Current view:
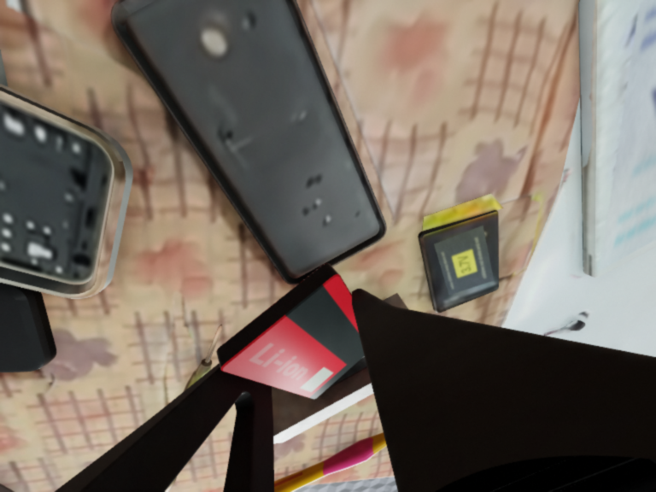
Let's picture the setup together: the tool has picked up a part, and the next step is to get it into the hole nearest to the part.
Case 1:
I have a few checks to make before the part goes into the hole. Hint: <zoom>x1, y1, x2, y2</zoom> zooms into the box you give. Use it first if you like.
<zoom>190, 272, 410, 492</zoom>
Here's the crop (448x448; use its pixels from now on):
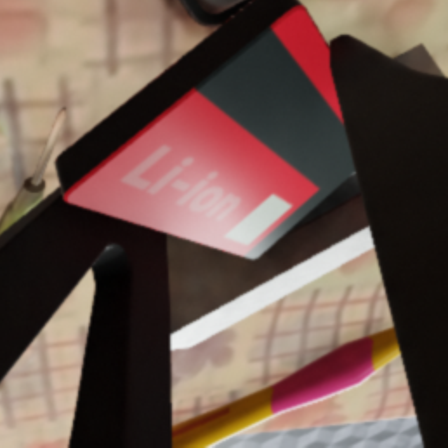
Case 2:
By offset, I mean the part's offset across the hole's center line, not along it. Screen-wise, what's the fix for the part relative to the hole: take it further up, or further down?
Take it further up on the screen.
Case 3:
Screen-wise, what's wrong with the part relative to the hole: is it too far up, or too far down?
It's too far down on the screen.
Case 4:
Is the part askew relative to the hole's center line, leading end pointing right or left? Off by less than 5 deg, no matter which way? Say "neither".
neither
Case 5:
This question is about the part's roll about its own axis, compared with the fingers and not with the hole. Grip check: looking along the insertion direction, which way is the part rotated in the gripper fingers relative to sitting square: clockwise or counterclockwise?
Counterclockwise
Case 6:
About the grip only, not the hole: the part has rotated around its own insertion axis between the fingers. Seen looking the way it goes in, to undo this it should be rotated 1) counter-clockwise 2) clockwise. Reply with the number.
2
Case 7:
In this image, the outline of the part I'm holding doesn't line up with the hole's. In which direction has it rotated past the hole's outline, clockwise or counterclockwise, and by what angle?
Counterclockwise, 12°.
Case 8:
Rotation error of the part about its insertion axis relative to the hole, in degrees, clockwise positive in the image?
-12
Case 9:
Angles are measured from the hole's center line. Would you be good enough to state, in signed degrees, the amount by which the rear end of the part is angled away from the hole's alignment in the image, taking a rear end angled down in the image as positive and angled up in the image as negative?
-2°
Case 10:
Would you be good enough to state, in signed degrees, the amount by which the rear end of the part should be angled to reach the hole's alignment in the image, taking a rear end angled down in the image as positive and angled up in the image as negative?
+2°
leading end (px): (315,189)
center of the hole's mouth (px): (333,187)
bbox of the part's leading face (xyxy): [241, 123, 387, 261]
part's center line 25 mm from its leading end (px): (277,160)
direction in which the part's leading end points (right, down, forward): [0.34, 0.59, 0.74]
